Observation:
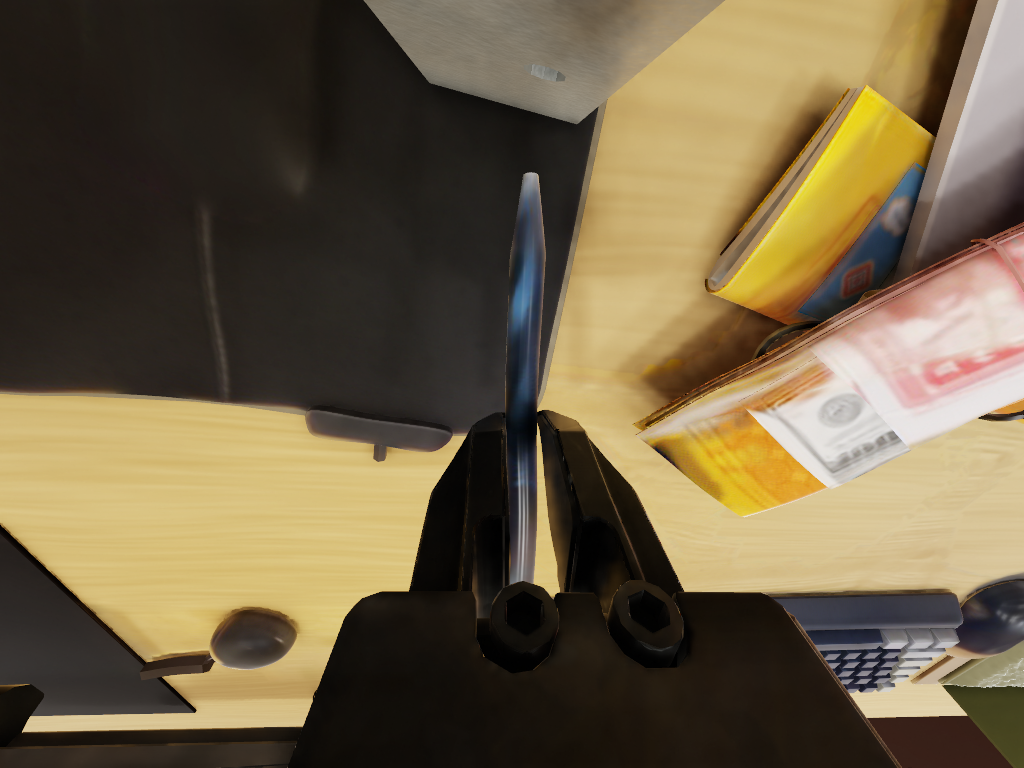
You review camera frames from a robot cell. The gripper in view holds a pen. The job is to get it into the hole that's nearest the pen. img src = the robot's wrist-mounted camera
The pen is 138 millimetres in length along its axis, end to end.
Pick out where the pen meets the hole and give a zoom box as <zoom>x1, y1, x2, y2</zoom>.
<zoom>310, 0, 720, 410</zoom>
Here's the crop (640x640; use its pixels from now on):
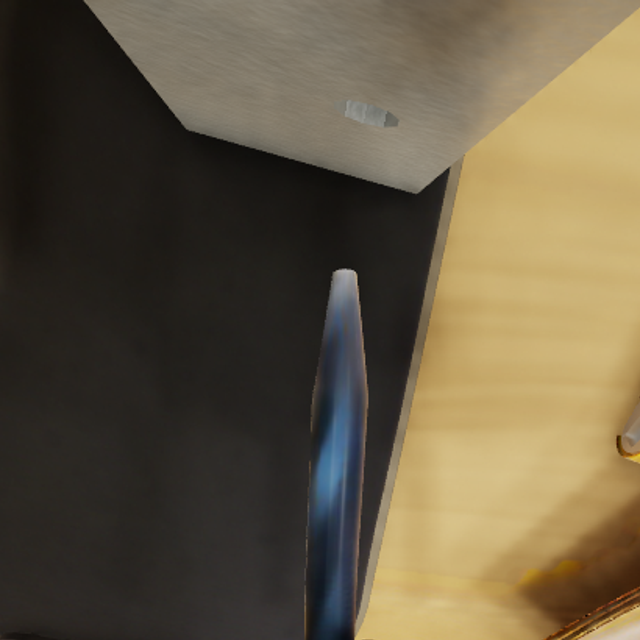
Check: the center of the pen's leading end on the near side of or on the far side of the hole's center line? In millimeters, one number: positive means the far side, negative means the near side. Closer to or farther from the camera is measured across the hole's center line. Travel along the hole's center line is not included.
-5.9
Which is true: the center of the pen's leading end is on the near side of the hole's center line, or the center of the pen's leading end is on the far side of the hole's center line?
Near side
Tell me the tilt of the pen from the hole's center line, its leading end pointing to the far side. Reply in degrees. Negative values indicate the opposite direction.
16.8
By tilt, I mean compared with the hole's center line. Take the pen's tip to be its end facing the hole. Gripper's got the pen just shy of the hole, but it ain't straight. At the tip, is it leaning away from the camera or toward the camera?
Away
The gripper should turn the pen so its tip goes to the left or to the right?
So the tip goes to the right.
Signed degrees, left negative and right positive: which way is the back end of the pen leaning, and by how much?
+11.7°
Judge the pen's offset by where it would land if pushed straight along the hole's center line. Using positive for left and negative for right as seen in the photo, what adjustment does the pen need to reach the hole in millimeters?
+1.7 mm
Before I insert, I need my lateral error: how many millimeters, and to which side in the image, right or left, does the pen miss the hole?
1.7 mm, right
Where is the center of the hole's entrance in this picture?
(366, 114)
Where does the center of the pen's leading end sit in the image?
(344, 273)
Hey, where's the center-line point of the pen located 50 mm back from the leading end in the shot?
(337, 569)
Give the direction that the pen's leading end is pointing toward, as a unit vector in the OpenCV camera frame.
[0.01, -0.97, -0.23]
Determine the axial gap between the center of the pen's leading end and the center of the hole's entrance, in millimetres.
21.5 mm
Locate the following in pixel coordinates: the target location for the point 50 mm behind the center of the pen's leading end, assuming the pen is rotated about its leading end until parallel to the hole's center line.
(287, 542)
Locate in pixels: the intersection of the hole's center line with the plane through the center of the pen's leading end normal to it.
(334, 271)
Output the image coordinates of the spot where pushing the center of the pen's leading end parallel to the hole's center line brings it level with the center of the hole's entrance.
(379, 106)
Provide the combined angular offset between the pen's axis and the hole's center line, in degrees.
20.4°
